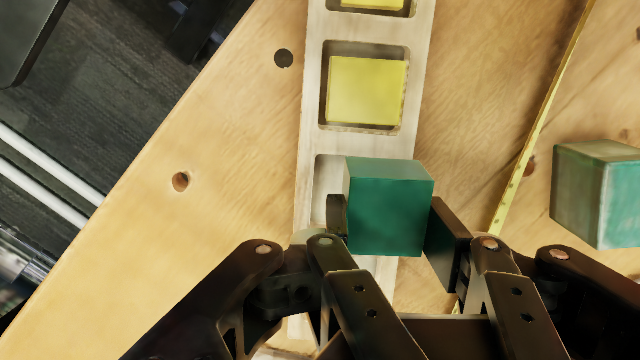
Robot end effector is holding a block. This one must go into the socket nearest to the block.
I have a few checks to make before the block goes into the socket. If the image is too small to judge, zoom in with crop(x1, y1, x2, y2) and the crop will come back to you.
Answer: crop(270, 100, 470, 300)
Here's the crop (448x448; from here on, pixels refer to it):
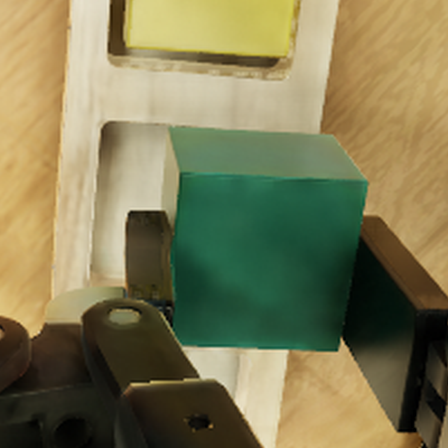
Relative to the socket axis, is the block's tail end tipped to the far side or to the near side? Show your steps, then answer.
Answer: Leading end at (241, 210)
20 mm back along its center line: (259, 257)
If it were straight, that would be at (256, 246)
The difference has a component of 12.2 px to the far side
At about 5.3 px/mm, that's 12.2 / 5.3 = 2.3 mm
Its tail end leans asin(2.3 / 20) = 7° that way, so its leading end points to the near side
=> far side
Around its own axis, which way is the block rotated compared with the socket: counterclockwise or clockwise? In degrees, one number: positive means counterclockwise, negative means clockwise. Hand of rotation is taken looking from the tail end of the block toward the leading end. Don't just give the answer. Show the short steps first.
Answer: Across its leading end, its midline runs from (159, 206) to (321, 213)
Matched to the socket, that would run from (160, 205) to (321, 215)
So it's rolled about 1° counterclockwise
=> 1
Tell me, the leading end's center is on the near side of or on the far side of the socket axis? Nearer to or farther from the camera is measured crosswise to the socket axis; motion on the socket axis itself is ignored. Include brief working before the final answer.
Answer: Leading end at (241, 210), socket at (182, 216)
Gap along the axis ≈ 14.3 mm
Pushed straight in, it lands at (231, 189)
Its miss has a component of 10.6 px to the near side
Scale that way ≈ 4.47 px/mm
Offset = 10.6 / 4.47 = 2.4 mm
=> near side
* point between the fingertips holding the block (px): (248, 252)
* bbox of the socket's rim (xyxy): [86, 119, 283, 308]
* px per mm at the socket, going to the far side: 4.4
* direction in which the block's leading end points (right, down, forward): [-0.03, -0.38, 0.92]
